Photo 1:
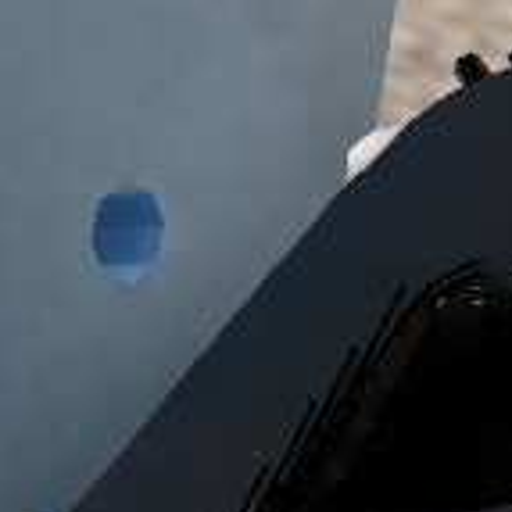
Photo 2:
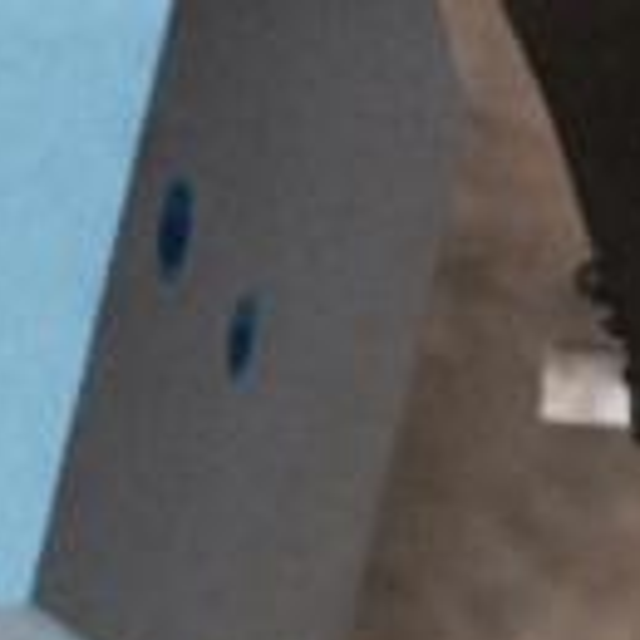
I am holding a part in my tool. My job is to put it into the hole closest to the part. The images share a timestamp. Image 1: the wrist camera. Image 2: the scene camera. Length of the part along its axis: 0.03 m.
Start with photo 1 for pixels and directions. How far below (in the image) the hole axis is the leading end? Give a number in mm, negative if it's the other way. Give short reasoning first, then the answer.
Leading end at (372, 180), hole at (128, 232)
Gap along the axis ≈ 16.8 mm
Pushed straight in, it lands at (119, 193)
Its miss has a component of 39.2 px up in the image
Scale that way ≈ 18.48 px/mm
Offset = 39.2 / 18.48 = 2.1 mm
So: -2.1
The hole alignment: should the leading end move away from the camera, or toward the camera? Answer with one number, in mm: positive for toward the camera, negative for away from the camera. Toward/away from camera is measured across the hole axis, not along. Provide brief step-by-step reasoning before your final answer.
Photo 1: leading end at (372, 180), hole at (128, 232)
Photo 2: leading end at (542, 378), hole at (242, 334)
Let g be the gap along the axis, d the offset away from photo 1's camera, and s the offset downward in photo 1
s ≈ -2.1 mm
In photo 1 it looks 11.4 mm out along the axis: 0.71 g + 0.71 d + 0.01 s = 11.4
In photo 2 it looks -0.8 mm across the axis (down is positive): 1.0 d + 0.05 s = -0.8
Solving: g = 16.8 mm, d = -0.7 mm
So: -0.7
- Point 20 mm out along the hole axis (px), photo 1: (436, 220)
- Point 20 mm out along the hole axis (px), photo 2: (592, 402)
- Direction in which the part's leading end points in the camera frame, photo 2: [-0.99, -0.10, 0.08]
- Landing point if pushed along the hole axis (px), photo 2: (253, 321)
